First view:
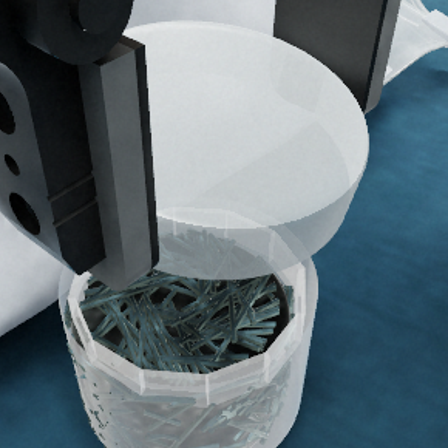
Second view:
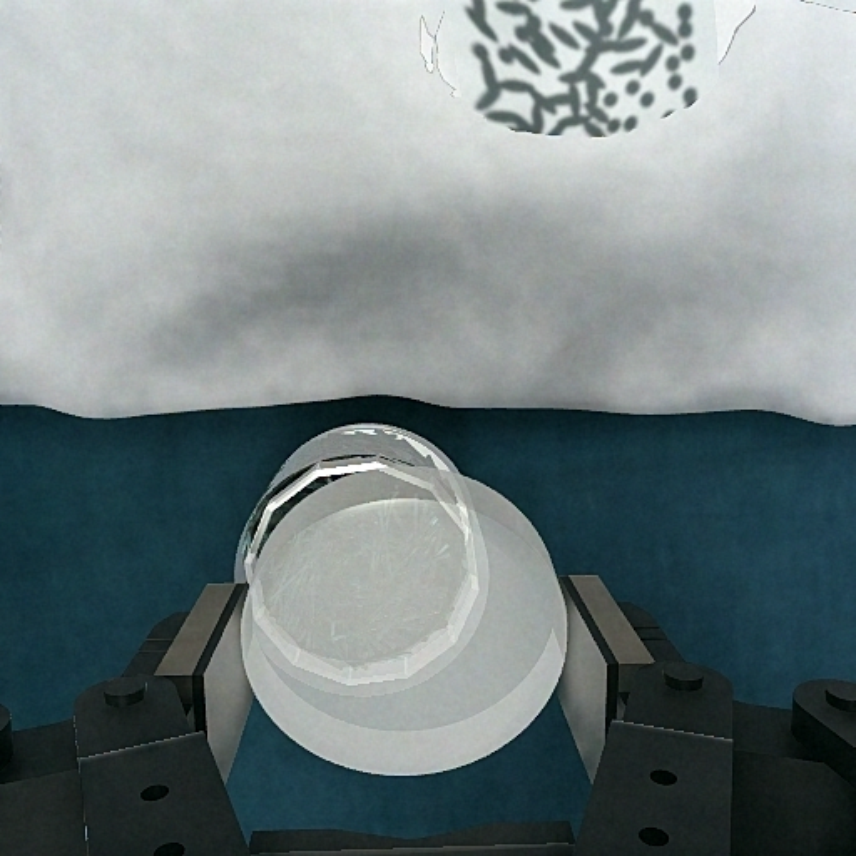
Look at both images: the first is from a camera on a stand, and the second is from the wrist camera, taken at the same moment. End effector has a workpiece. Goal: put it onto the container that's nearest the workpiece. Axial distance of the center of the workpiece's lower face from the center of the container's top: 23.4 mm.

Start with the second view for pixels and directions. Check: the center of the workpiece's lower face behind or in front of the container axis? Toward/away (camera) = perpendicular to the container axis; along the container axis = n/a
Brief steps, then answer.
The second view: leading end at (404, 606), container at (362, 576)
The first view: leading end at (205, 162), container at (188, 282)
Let g be the gap along the axis, d the offset away from the second view's camera, and s the offset to the right in the second view
s ≈ 8.3 mm
In the second view it looks 4.3 mm out along the axis: 0.35 g + 0.94 d - 0.06 s = 4.3
In the first view it looks 21.9 mm out along the axis: 0.69 g - 0.55 d + 0.47 s = 21.9
Solving: g = 23.3 mm, d = -3.6 mm
=> in front

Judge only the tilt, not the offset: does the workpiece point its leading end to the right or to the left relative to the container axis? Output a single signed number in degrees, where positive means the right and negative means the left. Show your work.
Leading end at (404, 606)
10 mm back along its center line: (405, 639)
If it were straight, that would be at (404, 629)
The difference has a component of 1.3 px to the right
At about 6.04 px/mm, that's 1.3 / 6.04 = 0.2 mm
Its back end leans asin(0.2 / 10) = 1° that way, so its leading end points to the left
=> -1

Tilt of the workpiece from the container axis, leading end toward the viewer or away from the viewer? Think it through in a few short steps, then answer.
Leading end at (404, 606)
10 mm back along its center line: (405, 639)
If it were straight, that would be at (404, 629)
The difference has a component of 9.9 px away from the viewer
At about 5.69 px/mm, that's 9.9 / 5.69 = 1.7 mm
Its back end leans asin(1.7 / 10) = 10° that way, so its leading end points toward the viewer
=> toward

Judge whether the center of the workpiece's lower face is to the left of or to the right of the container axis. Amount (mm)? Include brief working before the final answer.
Leading end at (404, 606), container at (362, 576)
Gap along the axis ≈ 23.4 mm
Pushed straight on, it lands at (404, 562)
Its miss has a component of 40.9 px to the right
Scale that way ≈ 4.93 px/mm
Offset = 40.9 / 4.93 = 8.3 mm
=> right, 8.3 mm

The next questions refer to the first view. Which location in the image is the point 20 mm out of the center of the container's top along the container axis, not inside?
(185, 205)

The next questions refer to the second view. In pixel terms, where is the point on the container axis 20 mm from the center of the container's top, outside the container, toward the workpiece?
(357, 615)

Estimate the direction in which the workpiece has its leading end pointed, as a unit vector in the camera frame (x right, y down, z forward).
[-0.04, -0.35, 0.94]

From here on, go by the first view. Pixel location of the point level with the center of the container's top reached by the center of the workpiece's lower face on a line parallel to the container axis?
(207, 254)

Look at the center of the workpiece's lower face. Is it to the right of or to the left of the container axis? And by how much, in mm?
right, 3.9 mm

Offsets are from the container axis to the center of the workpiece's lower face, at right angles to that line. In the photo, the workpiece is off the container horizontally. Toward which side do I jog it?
The left side
